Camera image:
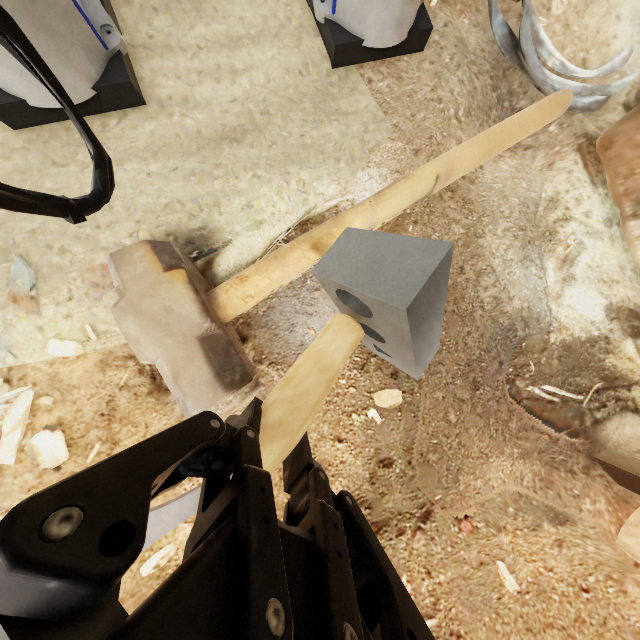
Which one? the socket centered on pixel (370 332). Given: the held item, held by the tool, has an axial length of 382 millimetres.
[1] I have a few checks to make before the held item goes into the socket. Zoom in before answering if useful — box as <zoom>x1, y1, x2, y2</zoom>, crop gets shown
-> <zoom>220, 240, 440, 460</zoom>
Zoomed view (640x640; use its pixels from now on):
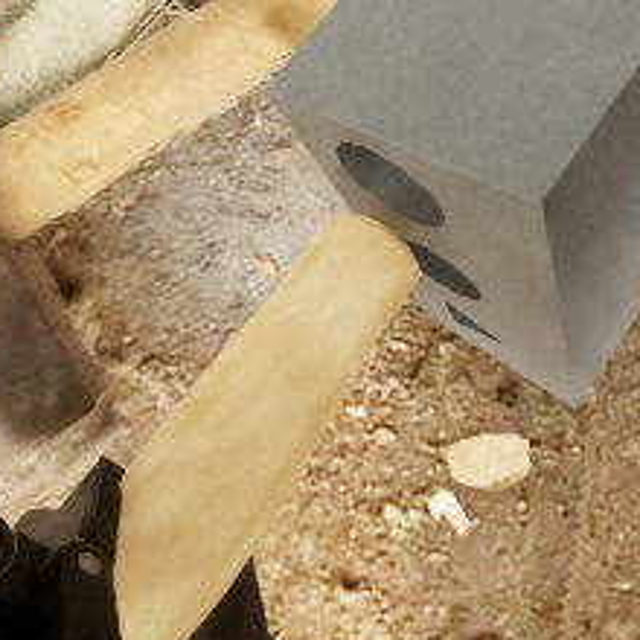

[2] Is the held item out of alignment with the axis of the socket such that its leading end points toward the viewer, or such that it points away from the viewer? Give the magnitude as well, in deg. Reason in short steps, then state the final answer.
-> If it were straight, the held item would be seen about 79° from end-on
It's seen about 67° from end-on
Its tail end leans 79 - 67 = 12° toward the viewer, so its leading end points away from the viewer
Answer: Away, 12°

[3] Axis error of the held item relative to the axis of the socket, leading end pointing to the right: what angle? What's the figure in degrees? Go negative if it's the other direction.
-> -3

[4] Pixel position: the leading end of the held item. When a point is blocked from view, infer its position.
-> x=376, y=244

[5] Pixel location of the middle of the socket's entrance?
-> x=436, y=269

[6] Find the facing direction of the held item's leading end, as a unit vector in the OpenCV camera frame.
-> [0.58, -0.75, 0.32]

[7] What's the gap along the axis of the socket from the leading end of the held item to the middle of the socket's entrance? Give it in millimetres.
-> 9.6 mm

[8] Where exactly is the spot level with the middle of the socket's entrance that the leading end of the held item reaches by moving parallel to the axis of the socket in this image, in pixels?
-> x=395, y=218
